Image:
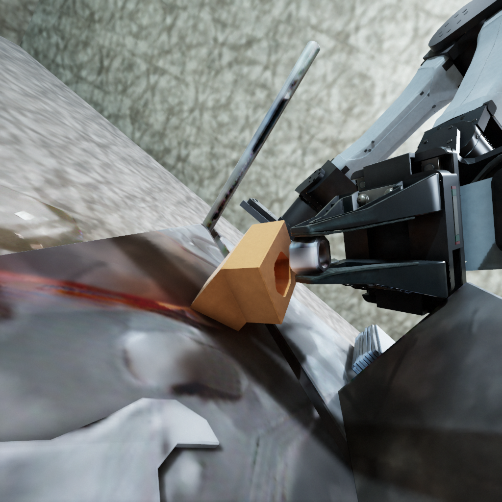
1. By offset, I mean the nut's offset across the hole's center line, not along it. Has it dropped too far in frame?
No

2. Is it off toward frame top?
Yes

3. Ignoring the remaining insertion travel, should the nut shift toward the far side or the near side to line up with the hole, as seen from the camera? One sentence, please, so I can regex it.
It should shift toward the near side.

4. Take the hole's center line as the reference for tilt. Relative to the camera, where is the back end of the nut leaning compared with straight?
Toward the camera

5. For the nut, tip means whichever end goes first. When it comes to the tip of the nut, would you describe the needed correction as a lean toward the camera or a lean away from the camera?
Toward

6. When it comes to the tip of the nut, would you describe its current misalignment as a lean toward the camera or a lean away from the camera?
Away
